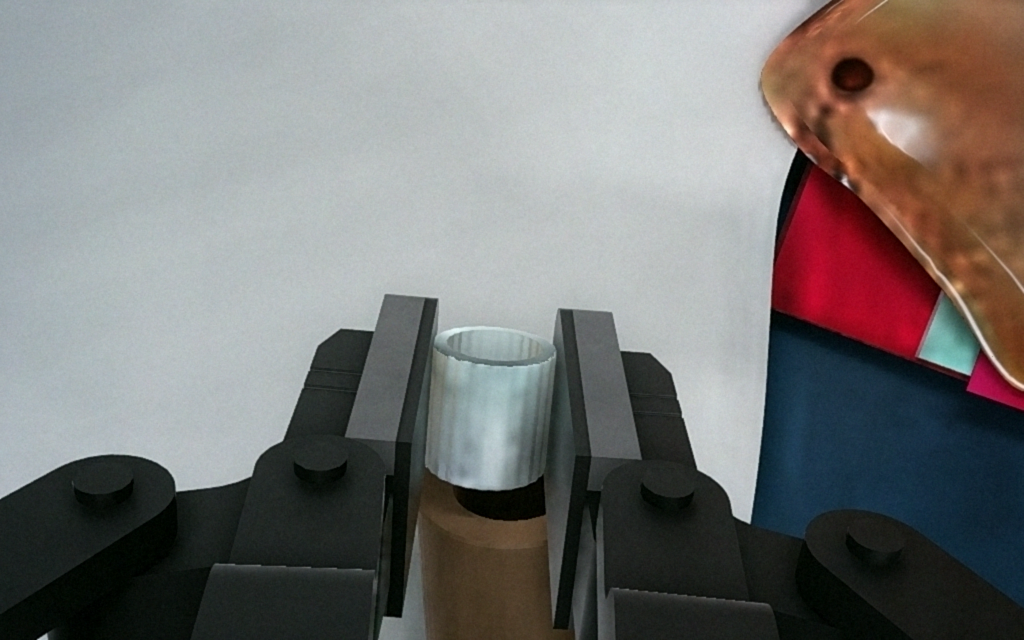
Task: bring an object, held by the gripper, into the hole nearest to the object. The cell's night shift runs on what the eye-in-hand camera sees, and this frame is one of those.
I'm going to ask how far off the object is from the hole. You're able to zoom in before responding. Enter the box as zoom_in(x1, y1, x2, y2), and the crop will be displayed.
zoom_in(370, 150, 810, 590)
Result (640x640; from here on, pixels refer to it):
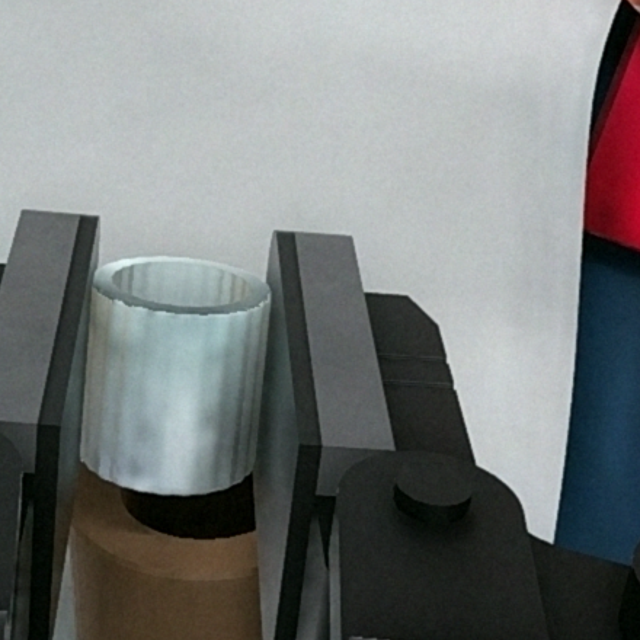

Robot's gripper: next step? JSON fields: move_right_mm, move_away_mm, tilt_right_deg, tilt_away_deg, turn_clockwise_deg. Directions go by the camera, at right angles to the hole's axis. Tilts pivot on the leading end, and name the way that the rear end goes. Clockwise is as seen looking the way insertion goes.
{"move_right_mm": 3.7, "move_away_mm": 6.9, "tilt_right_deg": -7, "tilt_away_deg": -9, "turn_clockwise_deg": 0}

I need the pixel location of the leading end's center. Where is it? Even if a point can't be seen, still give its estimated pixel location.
(165,460)

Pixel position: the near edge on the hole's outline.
(210,539)

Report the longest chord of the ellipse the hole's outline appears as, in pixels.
175 px

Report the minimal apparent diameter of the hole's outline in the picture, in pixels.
99 px

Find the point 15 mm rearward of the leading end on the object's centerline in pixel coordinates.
(180,300)

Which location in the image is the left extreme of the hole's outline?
(120,491)

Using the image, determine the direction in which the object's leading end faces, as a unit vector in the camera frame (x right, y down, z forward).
[-0.09, 0.95, 0.29]

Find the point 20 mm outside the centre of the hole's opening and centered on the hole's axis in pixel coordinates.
(201,299)

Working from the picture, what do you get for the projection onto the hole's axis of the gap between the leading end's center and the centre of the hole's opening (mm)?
8 mm

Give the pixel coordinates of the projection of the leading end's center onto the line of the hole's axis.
(205,417)

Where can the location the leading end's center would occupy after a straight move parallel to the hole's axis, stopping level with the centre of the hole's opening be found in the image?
(169,532)
